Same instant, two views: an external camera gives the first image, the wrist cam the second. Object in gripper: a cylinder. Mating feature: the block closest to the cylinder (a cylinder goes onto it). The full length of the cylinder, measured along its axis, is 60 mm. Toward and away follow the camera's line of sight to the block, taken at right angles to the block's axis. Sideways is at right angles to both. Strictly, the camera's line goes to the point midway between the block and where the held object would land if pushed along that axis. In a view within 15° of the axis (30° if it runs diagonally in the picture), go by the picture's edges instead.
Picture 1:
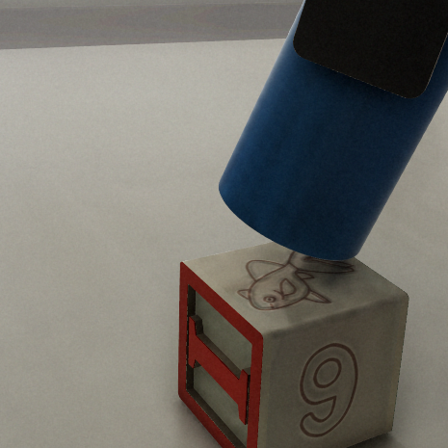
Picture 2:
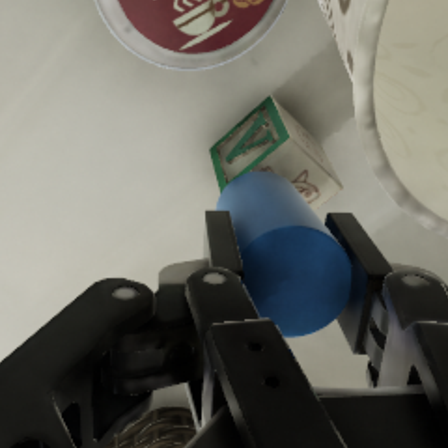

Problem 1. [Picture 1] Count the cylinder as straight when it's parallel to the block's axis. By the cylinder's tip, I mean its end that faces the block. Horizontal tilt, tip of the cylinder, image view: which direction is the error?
Left
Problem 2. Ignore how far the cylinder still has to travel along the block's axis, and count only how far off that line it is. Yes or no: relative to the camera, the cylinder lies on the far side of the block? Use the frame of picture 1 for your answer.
Yes
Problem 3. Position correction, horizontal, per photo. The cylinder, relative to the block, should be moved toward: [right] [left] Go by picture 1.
Right
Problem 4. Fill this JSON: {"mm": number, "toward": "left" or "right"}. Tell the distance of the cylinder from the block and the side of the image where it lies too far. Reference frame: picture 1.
{"mm": 1.3, "toward": "left"}
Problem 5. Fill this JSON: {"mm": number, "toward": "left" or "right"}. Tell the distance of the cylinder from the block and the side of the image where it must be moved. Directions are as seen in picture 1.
{"mm": 1.3, "toward": "right"}
